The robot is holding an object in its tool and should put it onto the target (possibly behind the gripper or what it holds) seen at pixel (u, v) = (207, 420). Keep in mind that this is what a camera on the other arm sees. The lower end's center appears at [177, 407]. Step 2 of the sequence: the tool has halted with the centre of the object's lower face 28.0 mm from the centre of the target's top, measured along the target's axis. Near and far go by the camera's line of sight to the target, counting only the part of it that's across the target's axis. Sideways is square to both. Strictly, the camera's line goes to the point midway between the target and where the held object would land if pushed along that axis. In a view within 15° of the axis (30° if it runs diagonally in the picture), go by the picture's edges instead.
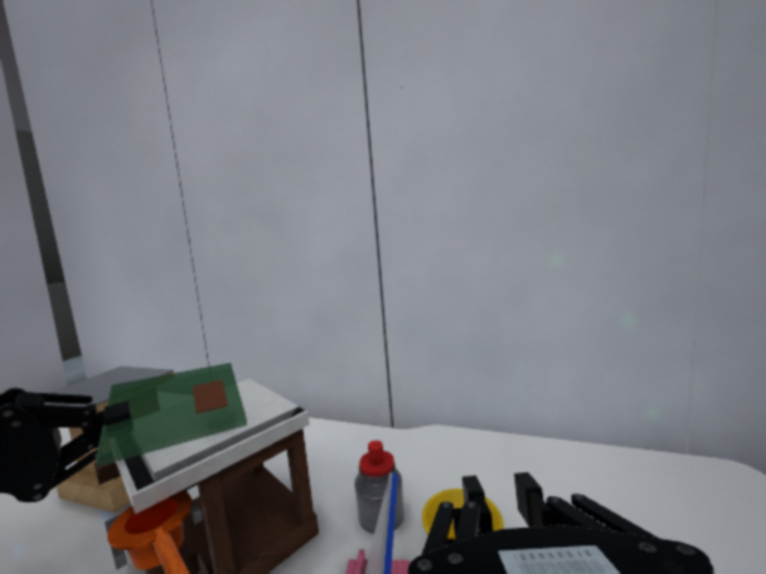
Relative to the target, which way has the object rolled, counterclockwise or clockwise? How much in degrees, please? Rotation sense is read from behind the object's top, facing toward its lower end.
14.8° clockwise

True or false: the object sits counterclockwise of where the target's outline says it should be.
False.

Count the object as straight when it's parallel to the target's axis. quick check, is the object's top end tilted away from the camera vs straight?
no

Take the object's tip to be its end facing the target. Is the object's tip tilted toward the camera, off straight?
No.

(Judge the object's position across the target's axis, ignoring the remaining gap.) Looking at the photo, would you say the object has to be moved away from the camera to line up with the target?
Yes

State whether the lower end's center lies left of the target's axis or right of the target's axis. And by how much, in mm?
22.2 mm left
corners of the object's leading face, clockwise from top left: [112, 390], [231, 367], [247, 425], [97, 467]
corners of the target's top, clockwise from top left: [105, 429], [249, 378], [308, 410], [130, 496]
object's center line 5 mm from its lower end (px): [176, 403]
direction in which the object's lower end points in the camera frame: [-0.10, 0.93, 0.36]
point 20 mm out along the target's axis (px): [204, 401]
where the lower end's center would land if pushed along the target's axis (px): [182, 435]
